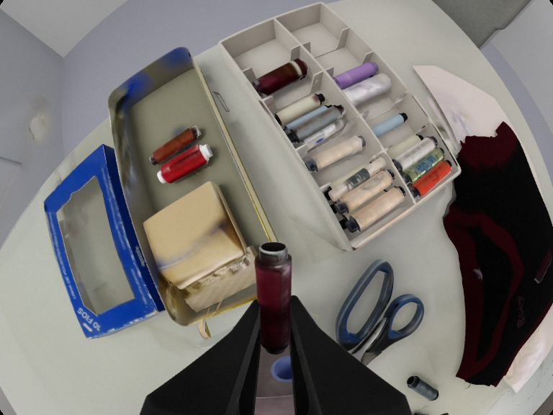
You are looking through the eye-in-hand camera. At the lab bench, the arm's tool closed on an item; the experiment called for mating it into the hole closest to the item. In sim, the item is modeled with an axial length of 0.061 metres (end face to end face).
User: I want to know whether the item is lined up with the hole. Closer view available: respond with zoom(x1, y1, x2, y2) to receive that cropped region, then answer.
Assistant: zoom(160, 225, 350, 415)
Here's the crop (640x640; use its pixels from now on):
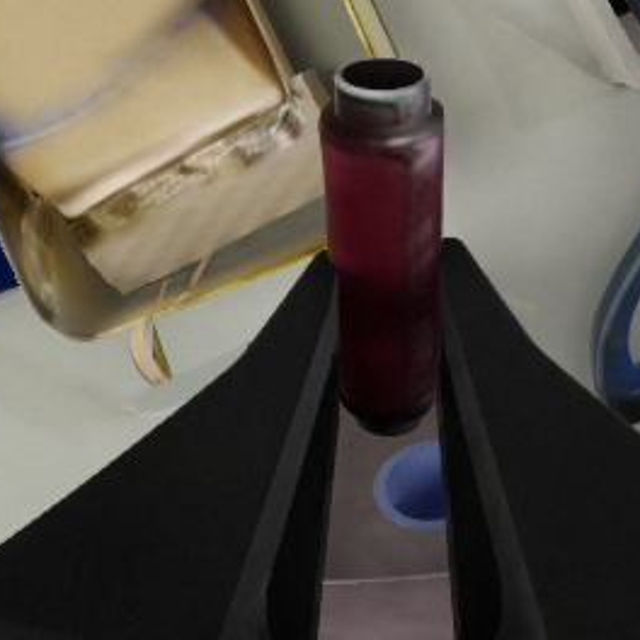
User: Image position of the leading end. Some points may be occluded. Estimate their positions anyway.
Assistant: (389, 411)
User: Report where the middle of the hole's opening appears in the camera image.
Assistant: (432, 482)
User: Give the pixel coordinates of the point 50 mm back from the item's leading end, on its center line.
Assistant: (383, 148)
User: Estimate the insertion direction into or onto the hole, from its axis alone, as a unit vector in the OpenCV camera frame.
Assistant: [0.17, 0.95, 0.24]
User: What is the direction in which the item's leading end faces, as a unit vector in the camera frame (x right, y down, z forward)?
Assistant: [0.01, 0.97, 0.23]
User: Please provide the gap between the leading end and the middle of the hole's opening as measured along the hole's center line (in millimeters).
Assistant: 23.8 mm
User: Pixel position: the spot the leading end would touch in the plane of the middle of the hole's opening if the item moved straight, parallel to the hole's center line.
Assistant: (412, 492)
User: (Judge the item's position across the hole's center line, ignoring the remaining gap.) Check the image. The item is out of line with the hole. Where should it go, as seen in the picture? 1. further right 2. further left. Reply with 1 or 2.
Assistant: 1
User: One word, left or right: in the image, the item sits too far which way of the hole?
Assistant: left
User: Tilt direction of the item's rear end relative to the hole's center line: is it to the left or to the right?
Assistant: Right
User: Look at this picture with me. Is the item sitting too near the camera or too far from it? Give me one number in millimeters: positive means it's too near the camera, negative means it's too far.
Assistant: +1.2 mm
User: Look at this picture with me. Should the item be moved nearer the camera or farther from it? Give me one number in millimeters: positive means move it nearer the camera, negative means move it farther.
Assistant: -1.2 mm
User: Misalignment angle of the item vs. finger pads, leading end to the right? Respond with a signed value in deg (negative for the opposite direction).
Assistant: 1
